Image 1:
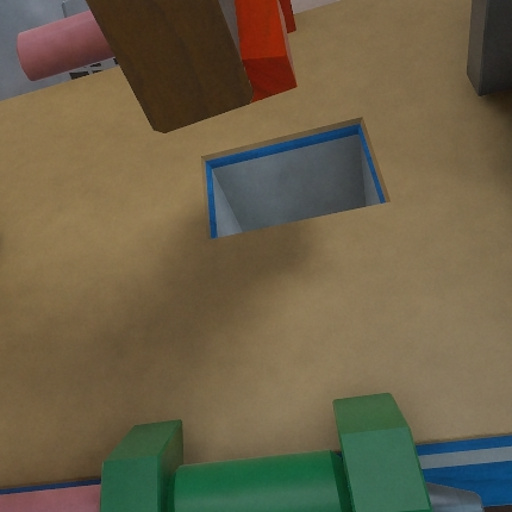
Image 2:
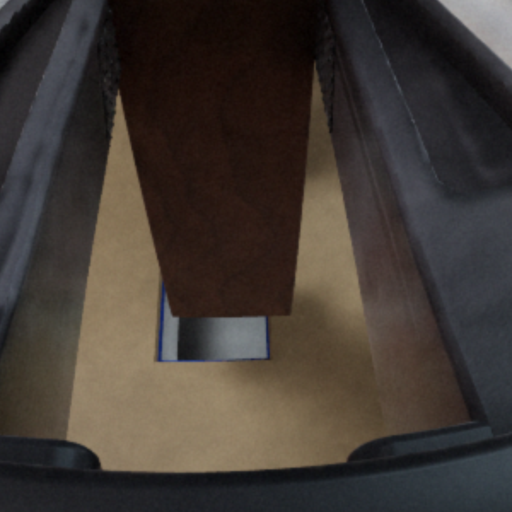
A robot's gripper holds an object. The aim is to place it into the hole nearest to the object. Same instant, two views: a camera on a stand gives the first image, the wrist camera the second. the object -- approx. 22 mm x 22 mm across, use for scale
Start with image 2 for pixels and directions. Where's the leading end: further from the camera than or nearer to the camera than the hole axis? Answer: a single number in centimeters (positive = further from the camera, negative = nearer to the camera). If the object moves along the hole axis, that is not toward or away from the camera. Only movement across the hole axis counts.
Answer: -0.69

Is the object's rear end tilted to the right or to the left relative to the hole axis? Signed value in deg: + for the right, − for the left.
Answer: 1

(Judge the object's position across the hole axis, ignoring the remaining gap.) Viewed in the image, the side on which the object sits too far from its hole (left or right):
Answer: Right

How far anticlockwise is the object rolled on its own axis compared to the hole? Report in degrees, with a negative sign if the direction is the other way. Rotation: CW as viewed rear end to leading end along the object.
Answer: -1

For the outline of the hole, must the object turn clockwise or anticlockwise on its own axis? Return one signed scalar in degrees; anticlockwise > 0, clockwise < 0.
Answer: 1

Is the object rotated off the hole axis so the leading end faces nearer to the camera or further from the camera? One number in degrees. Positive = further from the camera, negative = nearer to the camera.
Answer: 7

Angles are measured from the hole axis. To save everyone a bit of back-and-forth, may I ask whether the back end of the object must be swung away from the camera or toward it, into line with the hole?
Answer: Away
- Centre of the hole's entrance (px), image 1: (286, 176)
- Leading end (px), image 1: (223, 75)
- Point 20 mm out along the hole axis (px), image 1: (268, 90)
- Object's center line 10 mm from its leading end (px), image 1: (201, 23)
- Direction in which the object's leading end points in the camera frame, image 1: [0.46, 0.60, 0.66]
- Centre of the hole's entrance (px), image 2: (213, 304)
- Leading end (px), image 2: (232, 272)
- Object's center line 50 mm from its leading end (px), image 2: (225, 160)
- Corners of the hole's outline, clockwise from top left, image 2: (161, 251), (265, 248), (271, 358), (155, 361)
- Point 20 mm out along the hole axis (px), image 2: (207, 266)
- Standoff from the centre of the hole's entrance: 2.85 cm
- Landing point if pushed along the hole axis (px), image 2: (237, 326)
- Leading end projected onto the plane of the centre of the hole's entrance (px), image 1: (255, 202)
